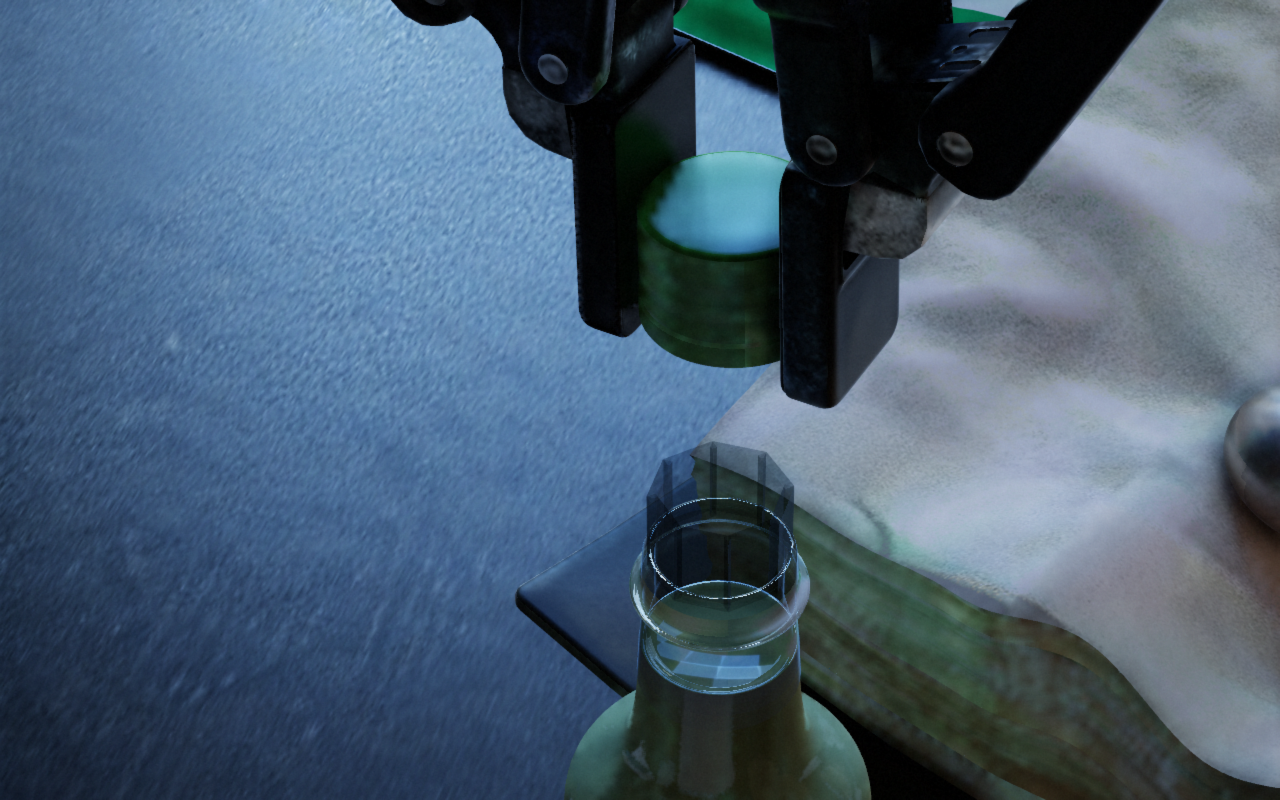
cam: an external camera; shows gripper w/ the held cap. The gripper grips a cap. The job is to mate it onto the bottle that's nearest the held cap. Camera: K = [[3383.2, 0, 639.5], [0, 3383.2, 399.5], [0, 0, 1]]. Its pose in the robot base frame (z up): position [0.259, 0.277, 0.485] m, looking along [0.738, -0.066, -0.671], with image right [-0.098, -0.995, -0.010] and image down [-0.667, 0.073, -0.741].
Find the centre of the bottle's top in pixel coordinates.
[721, 491]

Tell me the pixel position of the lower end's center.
[734, 310]

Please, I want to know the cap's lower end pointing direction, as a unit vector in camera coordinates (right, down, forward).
[0.03, 0.78, 0.62]

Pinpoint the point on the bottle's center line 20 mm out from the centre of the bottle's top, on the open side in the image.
[721, 384]

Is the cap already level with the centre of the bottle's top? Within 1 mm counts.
no

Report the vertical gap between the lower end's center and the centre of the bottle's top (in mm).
29.7 mm

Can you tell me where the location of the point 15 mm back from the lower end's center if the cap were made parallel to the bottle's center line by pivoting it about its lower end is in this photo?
[735, 224]

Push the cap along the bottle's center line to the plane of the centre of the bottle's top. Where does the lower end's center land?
[732, 471]

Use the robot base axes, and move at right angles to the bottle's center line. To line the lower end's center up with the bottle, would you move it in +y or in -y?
+y

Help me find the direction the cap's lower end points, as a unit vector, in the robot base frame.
[-0.07, -0.01, -1.00]

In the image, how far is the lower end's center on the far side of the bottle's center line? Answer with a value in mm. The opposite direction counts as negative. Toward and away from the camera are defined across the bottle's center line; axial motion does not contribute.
4.0

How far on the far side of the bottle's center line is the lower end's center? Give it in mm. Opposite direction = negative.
4.0

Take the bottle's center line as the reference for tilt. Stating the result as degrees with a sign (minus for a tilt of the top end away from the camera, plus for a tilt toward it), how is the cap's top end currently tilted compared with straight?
-4°

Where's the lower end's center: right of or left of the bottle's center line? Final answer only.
right

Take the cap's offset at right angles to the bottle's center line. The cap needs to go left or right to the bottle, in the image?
Left

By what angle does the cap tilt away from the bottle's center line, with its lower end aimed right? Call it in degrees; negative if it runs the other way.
1

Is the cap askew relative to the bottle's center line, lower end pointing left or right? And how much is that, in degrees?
right, 1°

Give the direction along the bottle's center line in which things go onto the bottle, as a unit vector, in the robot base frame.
[0.00, 0.00, -1.00]

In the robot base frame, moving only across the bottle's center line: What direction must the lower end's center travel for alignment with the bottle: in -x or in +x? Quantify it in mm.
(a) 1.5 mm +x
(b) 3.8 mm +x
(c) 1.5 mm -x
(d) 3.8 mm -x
d
